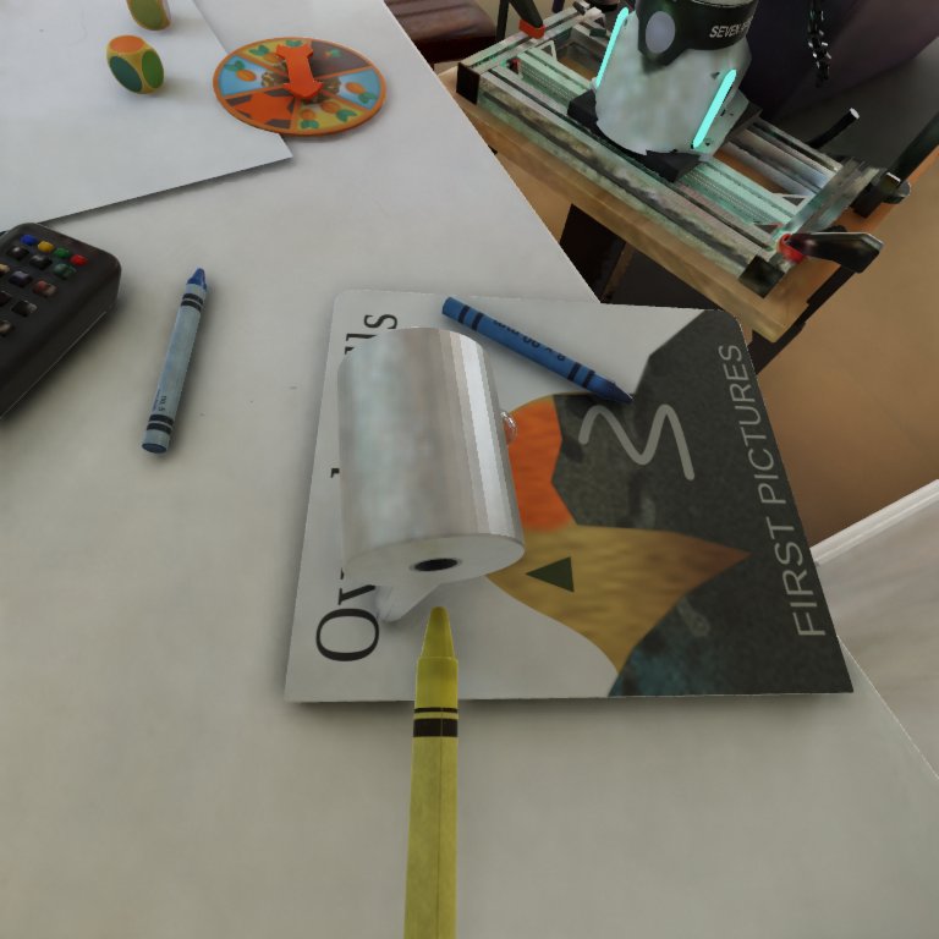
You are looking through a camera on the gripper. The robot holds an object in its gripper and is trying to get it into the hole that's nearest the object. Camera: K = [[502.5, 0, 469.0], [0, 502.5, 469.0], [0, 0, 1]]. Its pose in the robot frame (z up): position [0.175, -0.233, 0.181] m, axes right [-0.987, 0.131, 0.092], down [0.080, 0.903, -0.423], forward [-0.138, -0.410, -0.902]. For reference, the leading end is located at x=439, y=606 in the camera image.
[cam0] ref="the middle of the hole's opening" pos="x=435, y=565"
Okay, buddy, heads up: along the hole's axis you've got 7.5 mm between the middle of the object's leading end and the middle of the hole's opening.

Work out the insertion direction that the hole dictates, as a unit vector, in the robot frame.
[0.00, -1.00, 0.00]

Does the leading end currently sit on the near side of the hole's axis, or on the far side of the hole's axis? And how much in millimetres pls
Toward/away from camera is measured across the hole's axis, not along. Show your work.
Leading end at x=439, y=606, hole at x=435, y=565
Gap along the axis ≈ 7.5 mm
Pushed straight in, it lands at x=435, y=570
Its miss has a component of 5.1 px to the far side
Scale that way ≈ 1.18 px/mm
Offset = 5.1 / 1.18 = 4.3 mm
Answer: 4.3 mm to the far side

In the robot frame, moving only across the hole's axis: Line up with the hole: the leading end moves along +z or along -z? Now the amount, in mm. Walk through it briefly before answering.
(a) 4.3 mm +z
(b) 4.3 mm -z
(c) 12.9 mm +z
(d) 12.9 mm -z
Move right ≈ 0.2 mm, along [-1.00, 0.00, 0.06]
Move to the far side ≈ -4.3 mm, along [-0.06, 0.00, -1.00]
z: 0.2 × 0.06 + -4.3 × -1.0 = 4.3 mm
Answer: a

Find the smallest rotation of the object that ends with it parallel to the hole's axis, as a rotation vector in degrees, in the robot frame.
[-5, 0, 8]

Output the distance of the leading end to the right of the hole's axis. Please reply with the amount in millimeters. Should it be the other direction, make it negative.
-0.2

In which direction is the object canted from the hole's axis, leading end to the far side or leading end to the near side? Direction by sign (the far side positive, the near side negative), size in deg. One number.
6

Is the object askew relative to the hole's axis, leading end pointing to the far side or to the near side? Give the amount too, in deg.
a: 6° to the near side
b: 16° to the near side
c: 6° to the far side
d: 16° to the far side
c

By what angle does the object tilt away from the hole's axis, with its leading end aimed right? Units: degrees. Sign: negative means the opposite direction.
8

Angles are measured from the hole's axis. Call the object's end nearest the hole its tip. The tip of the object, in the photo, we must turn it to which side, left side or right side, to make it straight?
left
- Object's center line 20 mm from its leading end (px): x=436, y=716
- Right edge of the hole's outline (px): x=457, y=562
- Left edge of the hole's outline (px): x=413, y=567
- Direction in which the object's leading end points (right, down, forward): [0.00, -0.86, 0.51]
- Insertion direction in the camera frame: [-0.13, -0.90, 0.41]
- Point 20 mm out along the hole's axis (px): x=447, y=671
